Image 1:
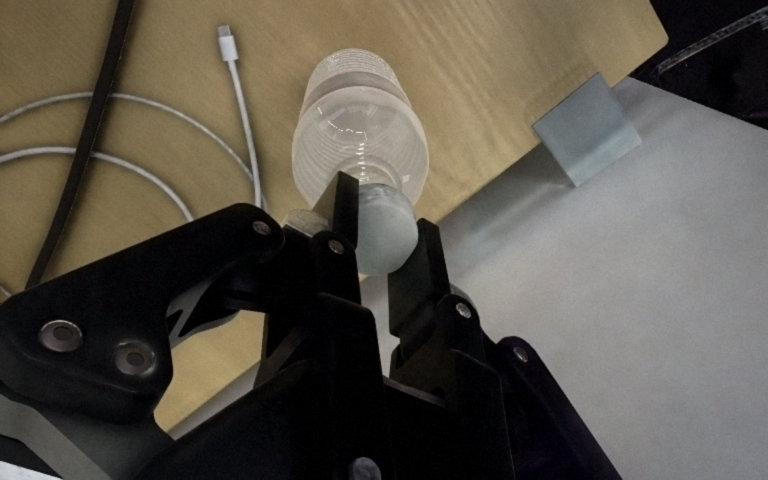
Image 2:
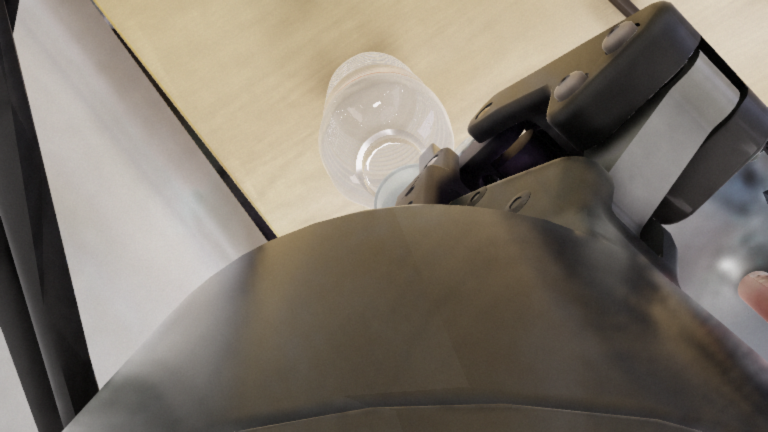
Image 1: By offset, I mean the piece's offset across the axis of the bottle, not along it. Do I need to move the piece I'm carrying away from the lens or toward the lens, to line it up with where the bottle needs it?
I need to move it away from the lens.
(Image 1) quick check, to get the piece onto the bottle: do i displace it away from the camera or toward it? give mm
away from the camera, 4.5 mm
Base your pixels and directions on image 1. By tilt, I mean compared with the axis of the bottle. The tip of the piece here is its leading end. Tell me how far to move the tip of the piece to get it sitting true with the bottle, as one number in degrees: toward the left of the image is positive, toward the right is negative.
-3°
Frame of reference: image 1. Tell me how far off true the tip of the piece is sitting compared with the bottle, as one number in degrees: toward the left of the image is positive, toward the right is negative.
3°
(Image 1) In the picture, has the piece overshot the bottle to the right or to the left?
It has overshot to the right.
